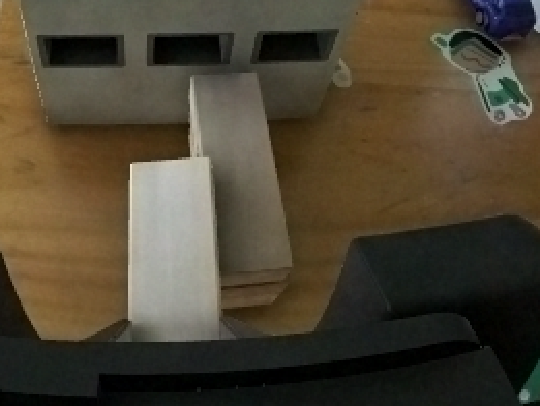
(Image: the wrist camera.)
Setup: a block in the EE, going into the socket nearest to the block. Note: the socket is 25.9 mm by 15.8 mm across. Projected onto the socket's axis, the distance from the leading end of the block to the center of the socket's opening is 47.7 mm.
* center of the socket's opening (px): (189, 50)
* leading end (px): (172, 169)
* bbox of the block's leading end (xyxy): [129, 155, 213, 182]
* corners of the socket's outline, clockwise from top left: (154, 36), (227, 35), (222, 62), (153, 64)
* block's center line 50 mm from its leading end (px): (177, 325)
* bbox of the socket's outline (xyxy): [153, 35, 227, 64]
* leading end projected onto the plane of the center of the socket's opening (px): (165, 51)
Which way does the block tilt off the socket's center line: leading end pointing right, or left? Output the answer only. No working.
right
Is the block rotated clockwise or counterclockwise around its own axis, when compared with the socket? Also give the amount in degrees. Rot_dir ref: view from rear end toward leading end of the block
counterclockwise, 9°
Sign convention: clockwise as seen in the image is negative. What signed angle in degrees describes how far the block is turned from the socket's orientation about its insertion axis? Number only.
9
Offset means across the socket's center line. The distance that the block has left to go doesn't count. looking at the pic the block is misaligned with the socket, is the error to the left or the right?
to the left
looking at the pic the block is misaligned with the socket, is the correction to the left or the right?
to the right
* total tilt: 2°
